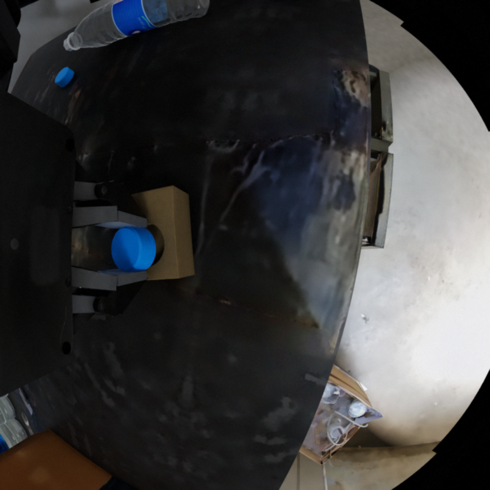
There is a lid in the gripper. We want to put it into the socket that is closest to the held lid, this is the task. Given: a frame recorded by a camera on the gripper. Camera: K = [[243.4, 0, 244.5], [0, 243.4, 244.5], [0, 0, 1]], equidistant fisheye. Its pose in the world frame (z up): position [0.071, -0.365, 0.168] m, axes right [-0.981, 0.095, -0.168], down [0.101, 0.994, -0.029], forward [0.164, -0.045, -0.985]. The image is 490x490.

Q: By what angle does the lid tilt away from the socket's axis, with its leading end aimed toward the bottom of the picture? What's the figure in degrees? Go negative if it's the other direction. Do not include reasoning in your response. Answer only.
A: -1.6
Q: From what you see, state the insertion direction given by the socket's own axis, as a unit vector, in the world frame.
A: [0.00, 0.00, -1.00]
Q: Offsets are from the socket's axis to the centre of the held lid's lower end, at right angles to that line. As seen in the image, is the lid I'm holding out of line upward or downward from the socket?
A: downward
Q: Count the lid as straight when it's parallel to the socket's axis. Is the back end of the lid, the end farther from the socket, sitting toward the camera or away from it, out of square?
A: Away from it
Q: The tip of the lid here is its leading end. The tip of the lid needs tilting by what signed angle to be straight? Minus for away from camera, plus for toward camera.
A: -8.5°
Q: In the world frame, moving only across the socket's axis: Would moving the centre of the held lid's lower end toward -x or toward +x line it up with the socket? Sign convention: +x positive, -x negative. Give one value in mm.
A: -0.3
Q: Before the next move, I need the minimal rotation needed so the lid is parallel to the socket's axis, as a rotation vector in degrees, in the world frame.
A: [0, -9, 0]
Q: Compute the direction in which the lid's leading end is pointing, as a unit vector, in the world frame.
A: [-0.15, -0.01, -0.99]
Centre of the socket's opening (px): (145, 244)
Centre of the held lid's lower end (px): (140, 249)
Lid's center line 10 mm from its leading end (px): (130, 249)
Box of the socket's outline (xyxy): [128, 223, 164, 266]
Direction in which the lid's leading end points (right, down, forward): [0.31, 0.01, 0.95]
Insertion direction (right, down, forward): [0.17, 0.03, 0.99]
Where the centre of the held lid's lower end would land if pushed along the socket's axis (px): (145, 249)
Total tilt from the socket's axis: 8.6°
